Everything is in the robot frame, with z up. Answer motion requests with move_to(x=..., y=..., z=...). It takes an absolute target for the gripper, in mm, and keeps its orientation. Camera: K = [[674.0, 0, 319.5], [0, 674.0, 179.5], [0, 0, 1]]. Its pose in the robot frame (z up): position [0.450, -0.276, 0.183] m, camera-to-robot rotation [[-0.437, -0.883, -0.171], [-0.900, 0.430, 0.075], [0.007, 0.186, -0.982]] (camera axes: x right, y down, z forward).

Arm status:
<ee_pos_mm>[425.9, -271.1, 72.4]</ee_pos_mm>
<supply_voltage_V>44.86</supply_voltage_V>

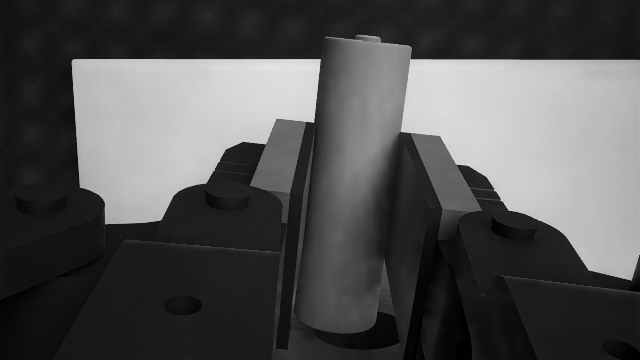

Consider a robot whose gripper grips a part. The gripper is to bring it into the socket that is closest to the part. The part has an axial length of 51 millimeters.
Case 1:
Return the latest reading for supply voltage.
44.86 V
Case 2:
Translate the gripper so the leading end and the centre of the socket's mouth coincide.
move_to(x=422.4, y=-274.7, z=73.2)
